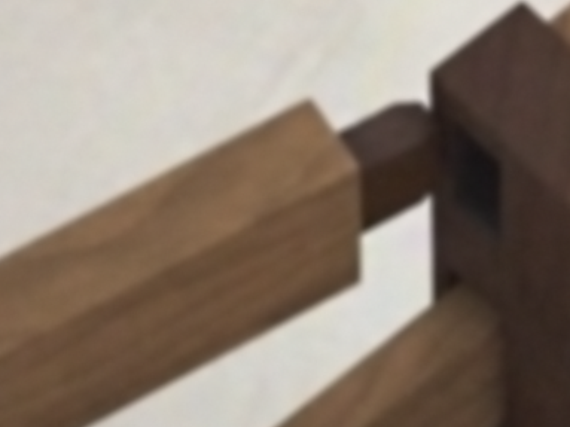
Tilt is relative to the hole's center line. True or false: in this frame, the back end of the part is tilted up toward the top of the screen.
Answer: True
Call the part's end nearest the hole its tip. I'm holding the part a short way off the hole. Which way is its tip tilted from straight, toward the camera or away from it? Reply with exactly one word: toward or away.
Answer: toward
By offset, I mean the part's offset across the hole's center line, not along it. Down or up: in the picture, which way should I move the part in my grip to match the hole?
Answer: down
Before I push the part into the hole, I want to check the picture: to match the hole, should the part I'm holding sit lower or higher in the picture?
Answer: lower
